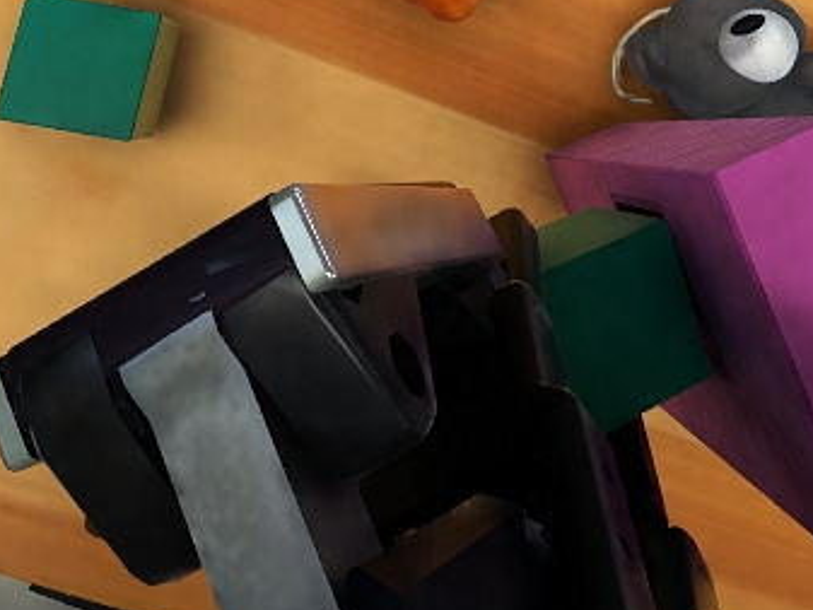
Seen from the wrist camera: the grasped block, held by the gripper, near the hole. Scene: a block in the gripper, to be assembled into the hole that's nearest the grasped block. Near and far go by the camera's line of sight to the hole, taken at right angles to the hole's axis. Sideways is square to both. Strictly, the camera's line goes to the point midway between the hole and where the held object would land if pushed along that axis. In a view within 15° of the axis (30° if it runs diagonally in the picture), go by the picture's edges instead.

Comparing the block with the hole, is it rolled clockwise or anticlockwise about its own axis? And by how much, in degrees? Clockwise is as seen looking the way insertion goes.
Clockwise, 5°

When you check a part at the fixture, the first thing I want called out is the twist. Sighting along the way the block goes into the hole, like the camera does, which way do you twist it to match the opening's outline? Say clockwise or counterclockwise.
counterclockwise

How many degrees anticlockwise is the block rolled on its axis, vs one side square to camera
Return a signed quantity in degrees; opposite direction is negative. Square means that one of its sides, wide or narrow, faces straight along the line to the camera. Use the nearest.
-20

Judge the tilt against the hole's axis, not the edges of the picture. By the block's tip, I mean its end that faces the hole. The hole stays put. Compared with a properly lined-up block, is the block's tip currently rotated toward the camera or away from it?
The tip is rotated 12° away from the camera.

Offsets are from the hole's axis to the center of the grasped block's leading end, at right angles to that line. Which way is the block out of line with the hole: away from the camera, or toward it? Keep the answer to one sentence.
It is out of line toward the camera.

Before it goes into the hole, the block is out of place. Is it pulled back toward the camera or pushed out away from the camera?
Pulled back
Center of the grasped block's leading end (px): [648, 284]
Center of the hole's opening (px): [664, 278]
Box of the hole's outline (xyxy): [613, 200, 725, 371]
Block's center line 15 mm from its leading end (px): [582, 315]
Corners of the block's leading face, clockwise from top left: [591, 204], [667, 218], [714, 376], [632, 341]
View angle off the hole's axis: 76°
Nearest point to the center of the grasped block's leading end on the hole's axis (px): [643, 288]
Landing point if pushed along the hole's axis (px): [670, 274]
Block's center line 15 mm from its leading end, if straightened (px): [578, 317]
